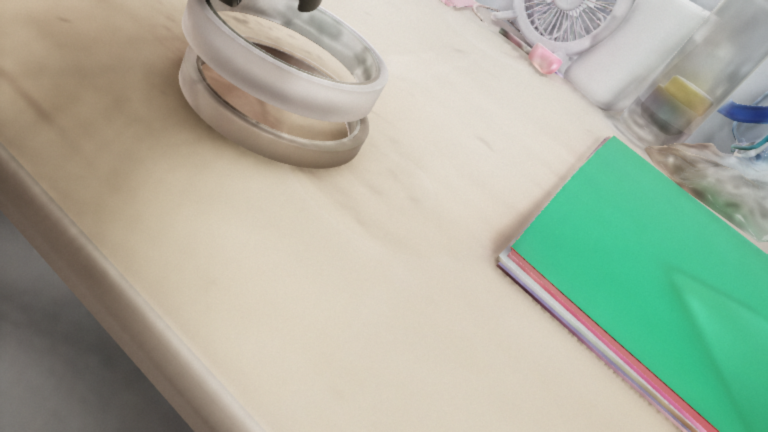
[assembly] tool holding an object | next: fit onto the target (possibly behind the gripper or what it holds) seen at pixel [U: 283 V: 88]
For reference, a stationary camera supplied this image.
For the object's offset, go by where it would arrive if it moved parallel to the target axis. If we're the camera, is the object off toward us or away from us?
away from us
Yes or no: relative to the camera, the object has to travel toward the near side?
Yes
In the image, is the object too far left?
Yes
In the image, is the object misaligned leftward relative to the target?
Yes
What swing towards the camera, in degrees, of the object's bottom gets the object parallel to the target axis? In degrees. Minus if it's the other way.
-1
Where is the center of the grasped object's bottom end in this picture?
[284, 60]
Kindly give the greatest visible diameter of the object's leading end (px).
209 px
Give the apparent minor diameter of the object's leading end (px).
81 px
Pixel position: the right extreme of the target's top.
[370, 129]
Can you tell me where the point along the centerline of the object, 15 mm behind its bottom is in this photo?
[296, 31]
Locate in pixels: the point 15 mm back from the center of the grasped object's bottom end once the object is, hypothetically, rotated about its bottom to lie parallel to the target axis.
[296, 31]
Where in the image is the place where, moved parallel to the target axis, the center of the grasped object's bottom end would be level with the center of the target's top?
[279, 70]
